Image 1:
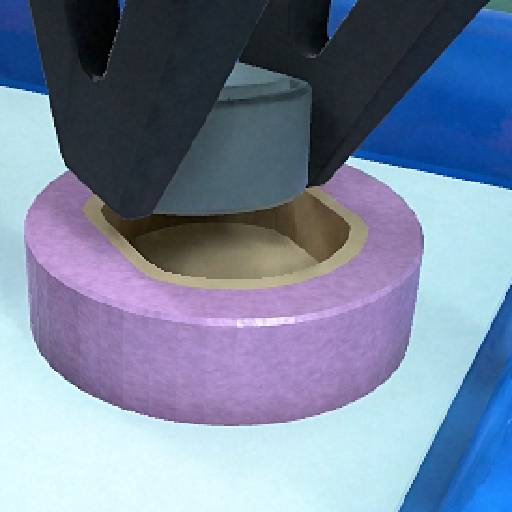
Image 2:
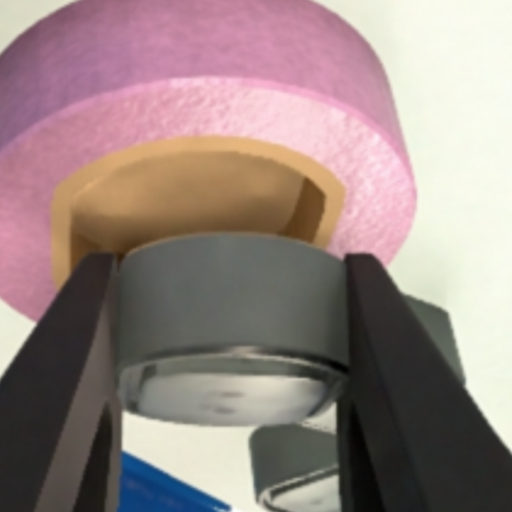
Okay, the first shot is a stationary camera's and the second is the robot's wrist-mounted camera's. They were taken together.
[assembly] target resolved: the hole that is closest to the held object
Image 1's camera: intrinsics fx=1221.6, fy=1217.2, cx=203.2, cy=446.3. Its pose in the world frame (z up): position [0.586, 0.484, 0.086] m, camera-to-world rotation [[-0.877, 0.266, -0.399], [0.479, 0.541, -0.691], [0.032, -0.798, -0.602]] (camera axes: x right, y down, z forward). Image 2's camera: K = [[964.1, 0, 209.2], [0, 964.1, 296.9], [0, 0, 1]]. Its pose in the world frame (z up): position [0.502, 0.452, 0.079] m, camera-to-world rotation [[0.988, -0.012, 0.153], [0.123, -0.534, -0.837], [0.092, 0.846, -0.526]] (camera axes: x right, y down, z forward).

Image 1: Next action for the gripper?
Tilt the held object's rear end 11.4 deg nearer to the camera, pivoting on its leading end. Move the held object 4.3 mm to the right. Then guide it straight in.
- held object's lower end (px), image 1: [191, 189]
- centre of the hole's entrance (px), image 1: [224, 218]
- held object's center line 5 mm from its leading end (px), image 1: [191, 148]
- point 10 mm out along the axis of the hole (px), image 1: [228, 141]
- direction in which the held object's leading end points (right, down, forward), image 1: [-0.01, 0.90, 0.43]
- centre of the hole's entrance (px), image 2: [193, 242]
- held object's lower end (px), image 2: [229, 281]
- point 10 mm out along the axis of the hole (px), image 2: [201, 321]
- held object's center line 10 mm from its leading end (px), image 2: [229, 368]
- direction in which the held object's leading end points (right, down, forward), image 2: [0.01, -0.93, 0.37]
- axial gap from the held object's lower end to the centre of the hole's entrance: 3.8 mm
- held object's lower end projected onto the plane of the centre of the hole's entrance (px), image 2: [225, 252]
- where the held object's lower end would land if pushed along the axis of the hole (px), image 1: [190, 218]
